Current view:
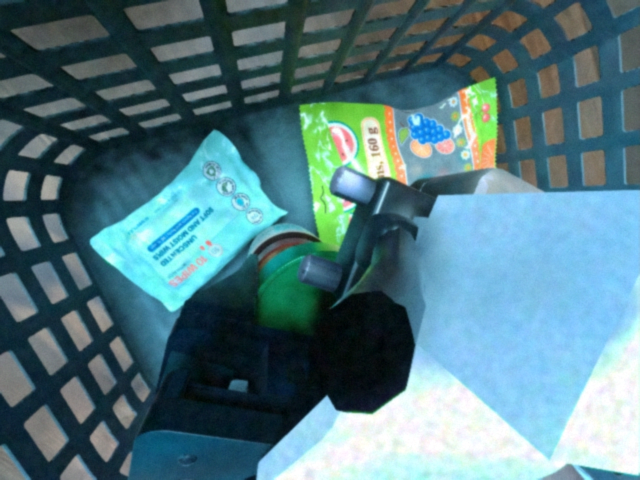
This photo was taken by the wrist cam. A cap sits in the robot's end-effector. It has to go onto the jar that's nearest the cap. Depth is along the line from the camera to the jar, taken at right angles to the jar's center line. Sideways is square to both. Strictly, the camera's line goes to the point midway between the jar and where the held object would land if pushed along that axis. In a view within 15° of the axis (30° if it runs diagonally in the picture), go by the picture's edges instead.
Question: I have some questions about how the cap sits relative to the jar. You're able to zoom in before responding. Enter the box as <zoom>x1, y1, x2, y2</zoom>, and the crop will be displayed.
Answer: <zoom>220, 200, 430, 410</zoom>
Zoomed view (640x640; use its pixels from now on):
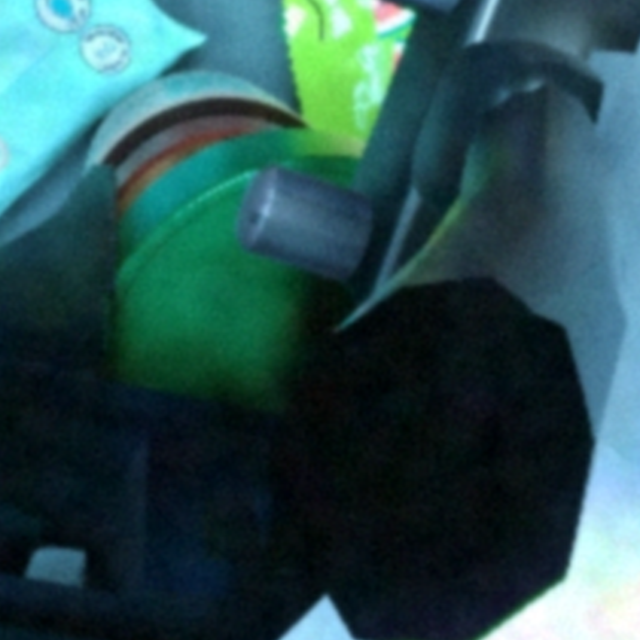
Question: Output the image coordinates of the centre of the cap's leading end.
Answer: (287, 325)
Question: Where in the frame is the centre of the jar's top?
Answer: (235, 268)
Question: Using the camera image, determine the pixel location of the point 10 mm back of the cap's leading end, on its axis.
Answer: (300, 350)
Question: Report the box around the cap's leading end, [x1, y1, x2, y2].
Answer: [80, 128, 472, 508]
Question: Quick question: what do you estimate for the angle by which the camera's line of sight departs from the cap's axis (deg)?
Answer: 26
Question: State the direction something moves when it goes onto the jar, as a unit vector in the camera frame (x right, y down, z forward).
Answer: [-0.22, -0.17, 0.96]
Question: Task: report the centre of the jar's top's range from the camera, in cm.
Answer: 17.5 cm
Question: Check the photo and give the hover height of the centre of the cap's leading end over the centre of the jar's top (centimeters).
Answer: 3.52
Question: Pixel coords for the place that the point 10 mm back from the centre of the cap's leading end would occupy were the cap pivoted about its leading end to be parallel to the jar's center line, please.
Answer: (300, 351)
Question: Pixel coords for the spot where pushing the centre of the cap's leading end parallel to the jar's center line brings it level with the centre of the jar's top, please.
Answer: (253, 256)
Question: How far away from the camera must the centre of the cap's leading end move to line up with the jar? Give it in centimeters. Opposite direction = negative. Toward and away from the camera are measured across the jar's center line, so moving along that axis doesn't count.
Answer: 0.06
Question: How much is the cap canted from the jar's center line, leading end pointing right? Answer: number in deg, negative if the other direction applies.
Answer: 0
